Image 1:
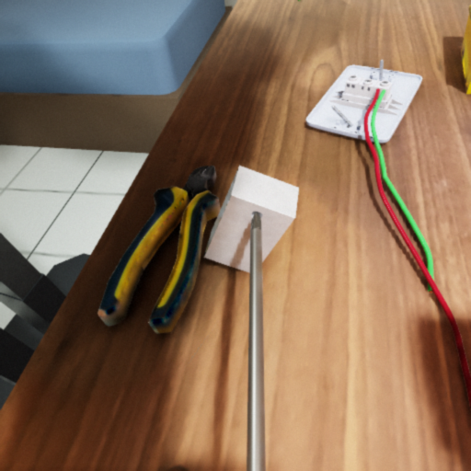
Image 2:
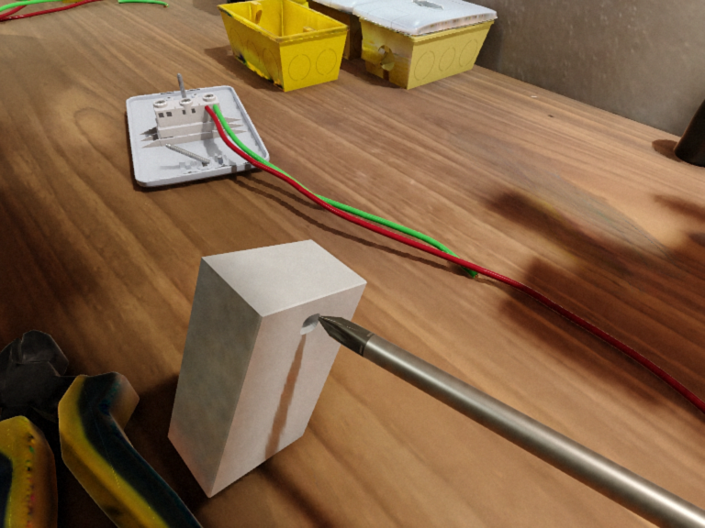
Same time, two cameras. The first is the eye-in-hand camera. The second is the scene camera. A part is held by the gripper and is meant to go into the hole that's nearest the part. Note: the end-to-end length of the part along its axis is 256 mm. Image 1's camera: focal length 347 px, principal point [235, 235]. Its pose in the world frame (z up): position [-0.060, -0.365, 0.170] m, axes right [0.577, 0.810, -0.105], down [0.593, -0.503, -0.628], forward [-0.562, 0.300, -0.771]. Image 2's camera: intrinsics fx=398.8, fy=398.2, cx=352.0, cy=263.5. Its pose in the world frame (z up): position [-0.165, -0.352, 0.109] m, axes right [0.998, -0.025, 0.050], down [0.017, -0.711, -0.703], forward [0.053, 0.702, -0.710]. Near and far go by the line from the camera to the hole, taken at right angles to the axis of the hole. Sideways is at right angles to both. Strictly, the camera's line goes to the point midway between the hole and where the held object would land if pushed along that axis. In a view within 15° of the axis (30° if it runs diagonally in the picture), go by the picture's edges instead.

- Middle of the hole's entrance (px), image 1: [256, 215]
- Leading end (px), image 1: [256, 213]
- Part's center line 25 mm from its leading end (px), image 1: [256, 246]
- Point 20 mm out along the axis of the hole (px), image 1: [251, 243]
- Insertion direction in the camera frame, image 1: [0.19, -0.77, 0.60]
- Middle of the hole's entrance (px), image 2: [310, 323]
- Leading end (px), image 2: [319, 317]
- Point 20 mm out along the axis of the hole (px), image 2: [366, 375]
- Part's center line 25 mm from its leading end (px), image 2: [408, 367]
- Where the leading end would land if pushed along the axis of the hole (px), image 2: [311, 310]
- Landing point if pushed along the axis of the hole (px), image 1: [257, 209]
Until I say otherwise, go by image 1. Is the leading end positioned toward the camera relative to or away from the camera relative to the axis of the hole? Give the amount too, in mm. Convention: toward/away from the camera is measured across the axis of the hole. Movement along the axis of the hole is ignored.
5.2 mm toward
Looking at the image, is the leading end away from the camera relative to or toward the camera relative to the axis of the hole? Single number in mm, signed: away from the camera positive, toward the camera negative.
-5.2
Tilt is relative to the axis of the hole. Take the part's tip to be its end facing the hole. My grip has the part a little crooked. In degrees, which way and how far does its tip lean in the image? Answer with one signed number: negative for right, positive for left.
8°
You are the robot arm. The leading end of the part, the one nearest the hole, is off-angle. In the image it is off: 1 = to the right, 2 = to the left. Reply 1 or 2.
2
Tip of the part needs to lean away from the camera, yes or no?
No
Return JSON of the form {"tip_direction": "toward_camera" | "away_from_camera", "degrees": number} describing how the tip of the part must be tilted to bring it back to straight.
{"tip_direction": "toward_camera", "degrees": 8}
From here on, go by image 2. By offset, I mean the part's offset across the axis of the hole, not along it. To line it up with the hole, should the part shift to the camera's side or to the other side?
the other side
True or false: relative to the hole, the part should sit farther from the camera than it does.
True
